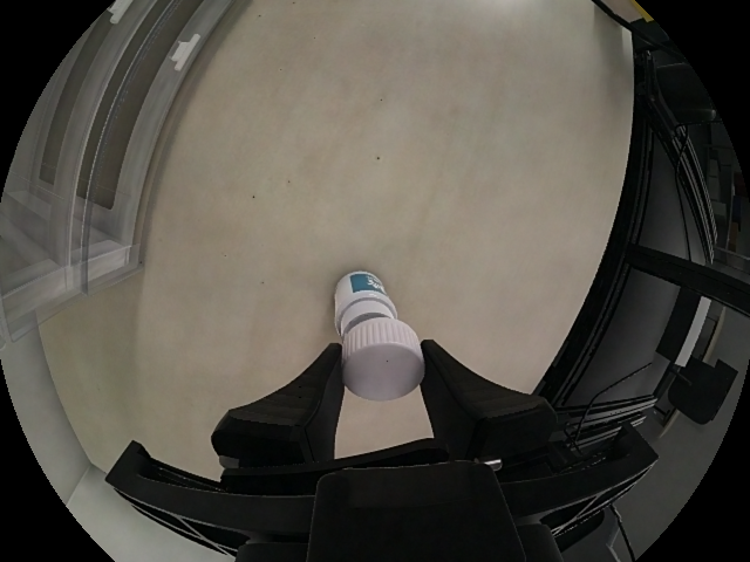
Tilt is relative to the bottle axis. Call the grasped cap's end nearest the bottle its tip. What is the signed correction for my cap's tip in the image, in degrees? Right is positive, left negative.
-7°
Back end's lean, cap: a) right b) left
b
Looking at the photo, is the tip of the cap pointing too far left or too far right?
It's pointing too far right.
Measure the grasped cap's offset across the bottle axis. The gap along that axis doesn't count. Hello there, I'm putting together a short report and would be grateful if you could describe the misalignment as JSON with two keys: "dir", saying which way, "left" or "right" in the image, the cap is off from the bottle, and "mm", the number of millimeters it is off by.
{"dir": "right", "mm": 3.0}
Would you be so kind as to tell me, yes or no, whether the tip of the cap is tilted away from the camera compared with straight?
No
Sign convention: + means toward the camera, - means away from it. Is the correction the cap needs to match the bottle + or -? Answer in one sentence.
The correction is -.
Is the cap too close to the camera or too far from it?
Too close
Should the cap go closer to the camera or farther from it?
Farther
